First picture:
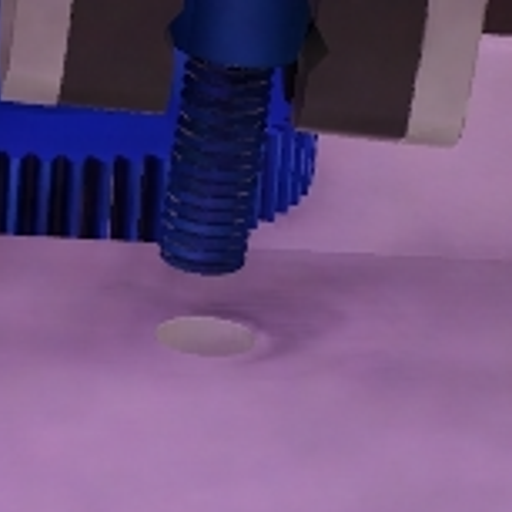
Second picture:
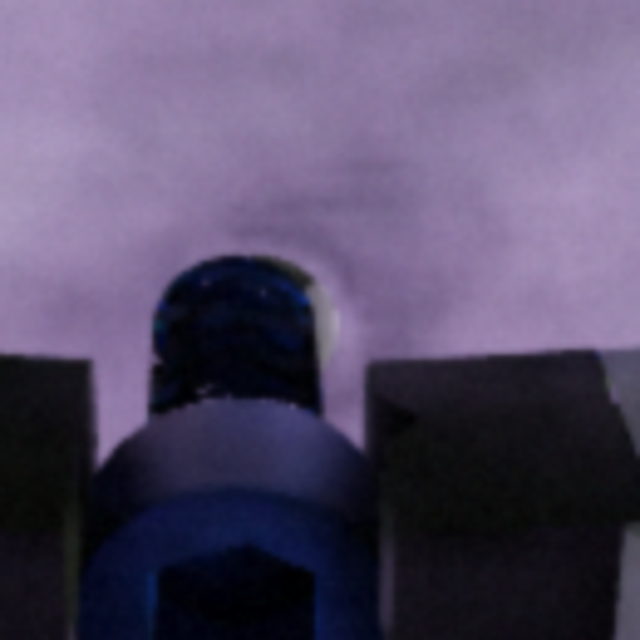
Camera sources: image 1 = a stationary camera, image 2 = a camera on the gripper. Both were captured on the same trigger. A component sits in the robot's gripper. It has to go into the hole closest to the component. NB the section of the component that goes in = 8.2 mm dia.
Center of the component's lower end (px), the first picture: [200, 257]
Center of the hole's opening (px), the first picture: [206, 335]
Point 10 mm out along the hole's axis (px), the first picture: [214, 231]
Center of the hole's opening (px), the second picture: [253, 329]
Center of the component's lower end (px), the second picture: [234, 320]
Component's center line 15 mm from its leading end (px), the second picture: [232, 466]
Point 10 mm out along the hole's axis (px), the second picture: [243, 413]
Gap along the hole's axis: 6.1 mm
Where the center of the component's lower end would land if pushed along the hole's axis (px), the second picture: [240, 272]
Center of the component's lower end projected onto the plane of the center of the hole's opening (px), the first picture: [195, 320]
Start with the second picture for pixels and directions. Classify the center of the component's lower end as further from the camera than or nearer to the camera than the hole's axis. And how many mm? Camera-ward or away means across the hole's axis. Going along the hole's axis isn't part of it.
3.4 mm nearer
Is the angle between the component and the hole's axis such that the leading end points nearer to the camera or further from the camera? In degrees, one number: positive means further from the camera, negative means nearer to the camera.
-1
